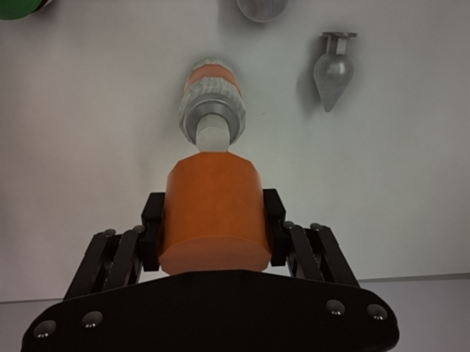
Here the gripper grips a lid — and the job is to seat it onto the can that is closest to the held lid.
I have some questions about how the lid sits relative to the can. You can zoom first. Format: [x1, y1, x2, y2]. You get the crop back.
[70, 120, 290, 340]
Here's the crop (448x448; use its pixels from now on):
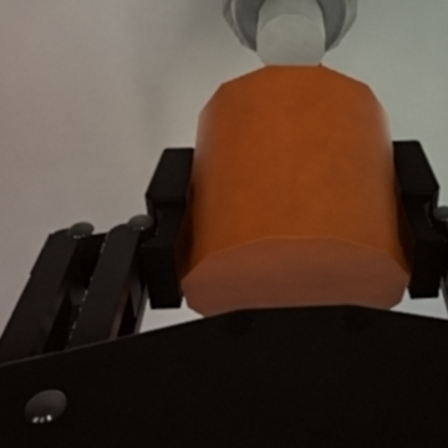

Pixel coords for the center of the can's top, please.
(291, 46)

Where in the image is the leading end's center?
(294, 128)

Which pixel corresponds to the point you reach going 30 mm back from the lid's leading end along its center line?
(295, 246)

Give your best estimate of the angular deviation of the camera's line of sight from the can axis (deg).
25°

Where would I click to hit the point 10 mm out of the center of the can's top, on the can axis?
(291, 63)

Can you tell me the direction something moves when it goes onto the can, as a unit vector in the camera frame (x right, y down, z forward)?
[-0.07, -0.51, 0.86]

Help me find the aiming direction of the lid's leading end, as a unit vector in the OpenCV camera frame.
[-0.05, -0.76, 0.64]

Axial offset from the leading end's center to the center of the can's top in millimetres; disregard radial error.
30.2 mm

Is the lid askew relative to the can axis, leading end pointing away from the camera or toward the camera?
Toward

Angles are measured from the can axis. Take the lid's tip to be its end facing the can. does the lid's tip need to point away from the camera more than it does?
yes

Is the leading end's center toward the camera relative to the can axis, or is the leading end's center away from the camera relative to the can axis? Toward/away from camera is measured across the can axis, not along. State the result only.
Away

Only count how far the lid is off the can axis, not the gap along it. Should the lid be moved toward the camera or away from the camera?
toward the camera

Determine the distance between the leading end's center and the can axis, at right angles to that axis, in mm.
6.7 mm
